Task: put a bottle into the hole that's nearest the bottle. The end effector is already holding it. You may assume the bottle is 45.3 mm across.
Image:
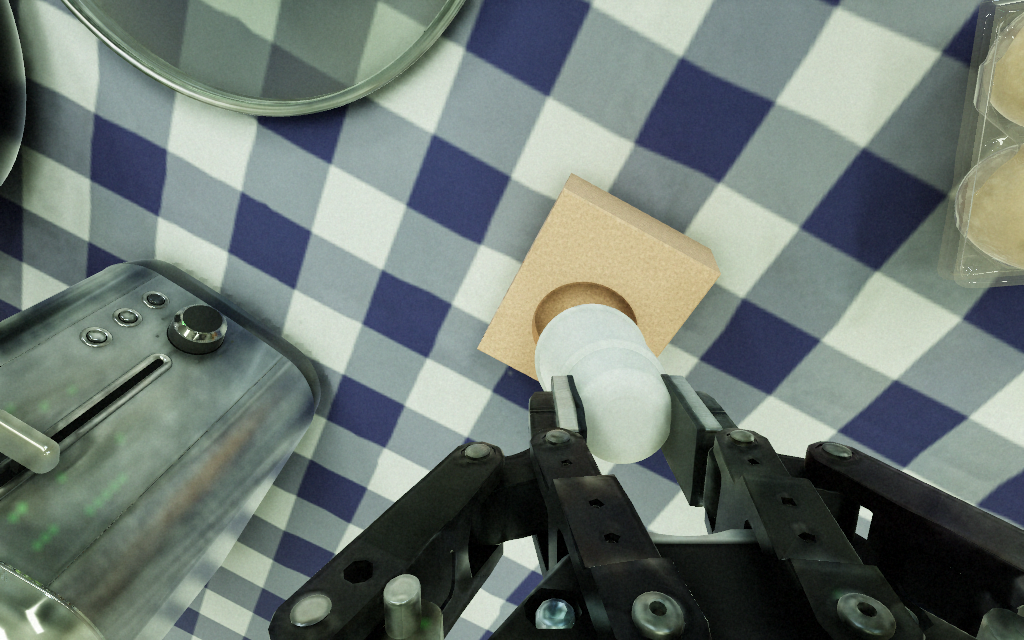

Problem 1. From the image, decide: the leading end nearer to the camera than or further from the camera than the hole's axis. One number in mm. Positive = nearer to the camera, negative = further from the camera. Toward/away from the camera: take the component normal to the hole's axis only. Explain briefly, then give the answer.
Leading end at [590, 358], hole at [583, 330]
Gap along the axis ≈ 37.3 mm
Pushed straight in, it lands at [595, 318]
Its miss has a component of 13.5 px nearer to the camera
Scale that way ≈ 1.9 px/mm
Offset = 13.5 / 1.9 = 7.1 mm
Answer: 7.1
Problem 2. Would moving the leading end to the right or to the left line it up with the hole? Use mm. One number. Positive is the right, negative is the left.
-4.4
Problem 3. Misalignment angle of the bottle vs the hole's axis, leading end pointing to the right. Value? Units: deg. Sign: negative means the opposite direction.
-9
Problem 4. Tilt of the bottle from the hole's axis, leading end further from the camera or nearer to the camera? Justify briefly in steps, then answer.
Leading end at [590, 358]
50 mm back along its center line: [612, 397]
If it were straight, that would be at [581, 435]
The difference has a component of 37.6 px nearer to the camera
At about 2.56 px/mm, that's 37.6 / 2.56 = 14.7 mm
Its rear end leans asin(14.7 / 50) = 17° that way, so its leading end points further from the camera
Answer: further
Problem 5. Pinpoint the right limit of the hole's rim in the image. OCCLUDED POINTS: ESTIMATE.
[637, 337]
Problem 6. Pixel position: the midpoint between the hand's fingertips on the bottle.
[613, 402]
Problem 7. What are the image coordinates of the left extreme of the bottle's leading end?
[534, 352]
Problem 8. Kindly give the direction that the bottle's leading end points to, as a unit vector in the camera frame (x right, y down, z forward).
[0.00, -0.17, 0.99]
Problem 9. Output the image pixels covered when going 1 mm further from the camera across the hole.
1.9
